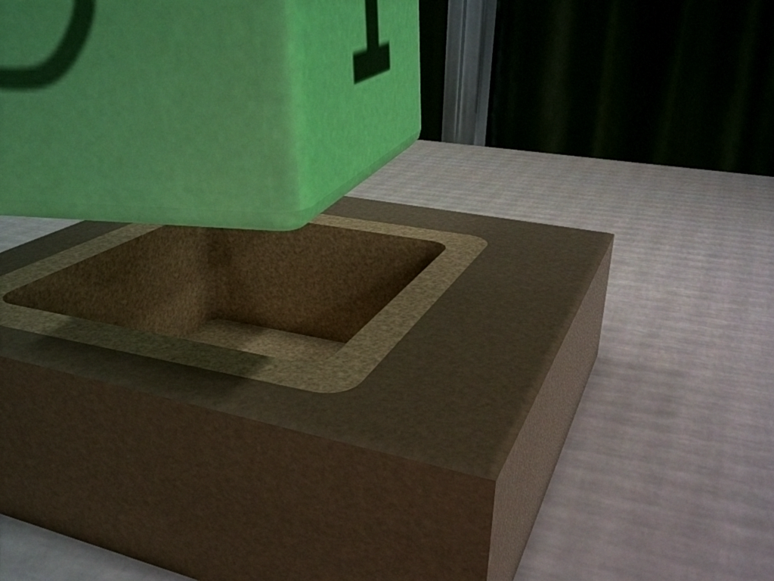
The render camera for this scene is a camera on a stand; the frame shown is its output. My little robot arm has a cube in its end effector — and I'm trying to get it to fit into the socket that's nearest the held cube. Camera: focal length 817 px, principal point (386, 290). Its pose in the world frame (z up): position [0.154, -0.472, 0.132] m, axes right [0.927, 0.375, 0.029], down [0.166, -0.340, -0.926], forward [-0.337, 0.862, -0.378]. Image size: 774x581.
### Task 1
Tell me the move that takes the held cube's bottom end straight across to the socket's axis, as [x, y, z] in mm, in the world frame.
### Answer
[-2.2, 16.6, 0.0]

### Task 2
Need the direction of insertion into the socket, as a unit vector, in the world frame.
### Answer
[0.00, 0.00, -1.00]

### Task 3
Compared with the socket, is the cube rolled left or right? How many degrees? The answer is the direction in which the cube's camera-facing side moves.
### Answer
4.3 degrees right

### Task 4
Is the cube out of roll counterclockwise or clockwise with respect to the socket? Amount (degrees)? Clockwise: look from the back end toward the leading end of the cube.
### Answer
4.3 degrees counterclockwise

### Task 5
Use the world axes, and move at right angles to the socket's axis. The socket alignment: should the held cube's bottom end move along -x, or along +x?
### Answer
-x

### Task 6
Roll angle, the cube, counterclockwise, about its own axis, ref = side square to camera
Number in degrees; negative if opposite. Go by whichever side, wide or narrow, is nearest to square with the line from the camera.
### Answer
-30.7

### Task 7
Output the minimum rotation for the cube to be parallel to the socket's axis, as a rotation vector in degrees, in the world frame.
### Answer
[-1, 3, 0]

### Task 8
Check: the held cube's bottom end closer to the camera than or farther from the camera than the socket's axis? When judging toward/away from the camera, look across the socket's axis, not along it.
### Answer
Closer

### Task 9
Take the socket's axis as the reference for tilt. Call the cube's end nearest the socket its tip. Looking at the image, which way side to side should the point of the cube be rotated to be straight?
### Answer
Left

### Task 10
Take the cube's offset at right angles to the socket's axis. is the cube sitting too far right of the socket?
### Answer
no

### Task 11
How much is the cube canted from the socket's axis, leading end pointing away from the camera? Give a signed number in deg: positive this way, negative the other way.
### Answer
-1.1

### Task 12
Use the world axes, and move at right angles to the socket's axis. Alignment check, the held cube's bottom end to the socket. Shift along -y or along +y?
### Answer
+y

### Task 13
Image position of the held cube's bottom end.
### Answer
(208, 175)

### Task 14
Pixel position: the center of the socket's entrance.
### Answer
(246, 268)

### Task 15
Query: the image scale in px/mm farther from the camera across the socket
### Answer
1.5

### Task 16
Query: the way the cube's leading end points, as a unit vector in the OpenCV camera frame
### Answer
[0.03, 0.93, 0.37]

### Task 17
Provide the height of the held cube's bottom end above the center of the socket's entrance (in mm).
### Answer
26.4

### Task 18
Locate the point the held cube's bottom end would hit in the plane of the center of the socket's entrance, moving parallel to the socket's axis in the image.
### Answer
(215, 294)

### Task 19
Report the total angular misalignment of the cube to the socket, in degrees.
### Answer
3.6
